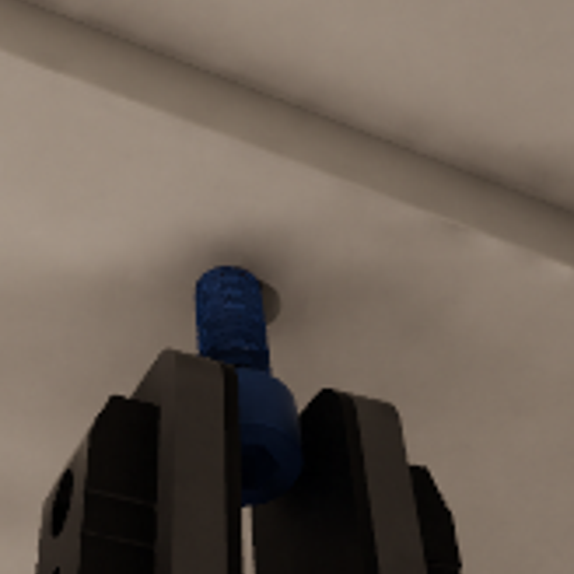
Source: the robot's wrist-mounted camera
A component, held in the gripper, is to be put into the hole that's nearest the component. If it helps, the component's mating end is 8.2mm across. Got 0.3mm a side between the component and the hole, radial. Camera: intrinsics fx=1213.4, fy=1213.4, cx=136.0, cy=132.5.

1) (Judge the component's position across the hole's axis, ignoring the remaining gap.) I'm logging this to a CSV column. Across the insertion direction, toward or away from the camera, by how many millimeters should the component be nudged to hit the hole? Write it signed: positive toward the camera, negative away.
-5.6
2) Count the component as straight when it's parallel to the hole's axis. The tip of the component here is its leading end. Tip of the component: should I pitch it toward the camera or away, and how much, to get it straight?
Toward, 3°
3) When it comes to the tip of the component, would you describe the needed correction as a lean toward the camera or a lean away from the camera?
Toward
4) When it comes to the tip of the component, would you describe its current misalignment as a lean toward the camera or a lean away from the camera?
Away
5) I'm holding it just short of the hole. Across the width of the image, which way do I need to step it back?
To the right.
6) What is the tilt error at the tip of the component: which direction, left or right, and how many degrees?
Left, 5°
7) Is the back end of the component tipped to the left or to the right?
right
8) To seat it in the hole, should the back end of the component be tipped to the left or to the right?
left
